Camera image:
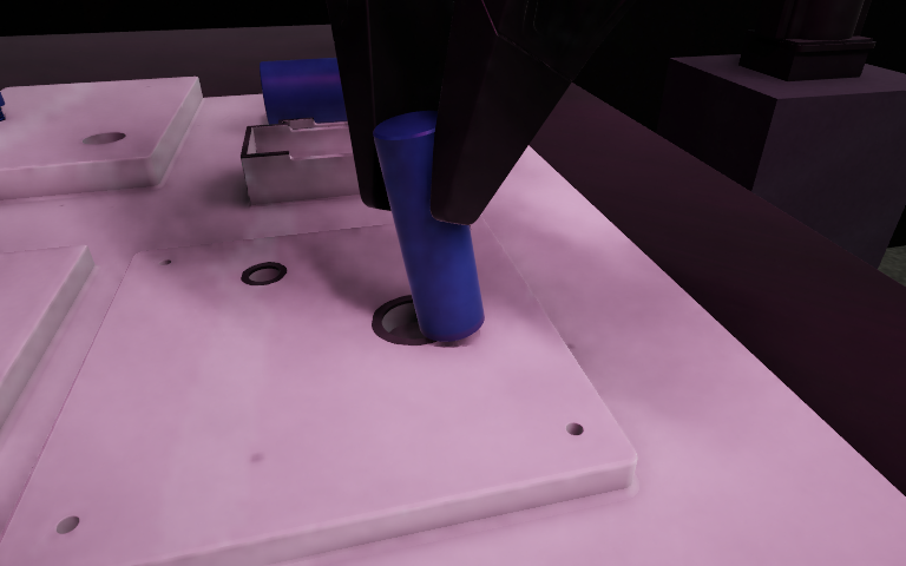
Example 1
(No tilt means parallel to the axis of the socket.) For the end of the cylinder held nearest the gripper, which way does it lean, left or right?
left

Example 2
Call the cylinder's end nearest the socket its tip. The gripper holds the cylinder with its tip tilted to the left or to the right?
The tip is tilted to the right.

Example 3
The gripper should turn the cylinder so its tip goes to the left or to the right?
So the tip goes to the left.

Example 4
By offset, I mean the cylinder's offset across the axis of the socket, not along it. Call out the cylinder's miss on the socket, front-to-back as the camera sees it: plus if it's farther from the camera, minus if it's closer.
-4.6 mm

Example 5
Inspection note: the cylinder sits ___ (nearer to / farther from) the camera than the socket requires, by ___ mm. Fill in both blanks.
Nearer to, 4.6 mm

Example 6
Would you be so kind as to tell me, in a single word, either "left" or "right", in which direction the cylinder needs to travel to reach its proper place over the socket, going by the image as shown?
left
